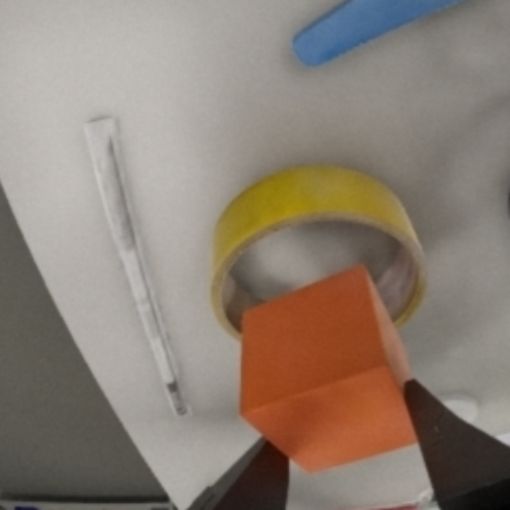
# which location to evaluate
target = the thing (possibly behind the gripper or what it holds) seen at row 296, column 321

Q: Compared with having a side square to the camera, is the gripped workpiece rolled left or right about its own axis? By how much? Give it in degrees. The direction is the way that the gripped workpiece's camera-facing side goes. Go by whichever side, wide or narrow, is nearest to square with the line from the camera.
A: Left, 18°
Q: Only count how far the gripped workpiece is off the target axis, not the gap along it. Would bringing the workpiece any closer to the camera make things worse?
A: No
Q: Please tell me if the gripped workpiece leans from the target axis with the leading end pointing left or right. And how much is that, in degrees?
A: Right, 1°
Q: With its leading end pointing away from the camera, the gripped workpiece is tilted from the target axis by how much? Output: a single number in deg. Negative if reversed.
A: +6
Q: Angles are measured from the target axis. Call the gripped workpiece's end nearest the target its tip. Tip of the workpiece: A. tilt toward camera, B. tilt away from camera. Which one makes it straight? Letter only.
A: A
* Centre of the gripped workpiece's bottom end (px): (328, 329)
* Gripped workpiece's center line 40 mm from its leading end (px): (339, 412)
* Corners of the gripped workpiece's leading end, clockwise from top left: (241, 311), (363, 261), (403, 346), (300, 381)
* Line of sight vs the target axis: 49°
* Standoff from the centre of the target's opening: 10 mm
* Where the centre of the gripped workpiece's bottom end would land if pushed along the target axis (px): (324, 311)
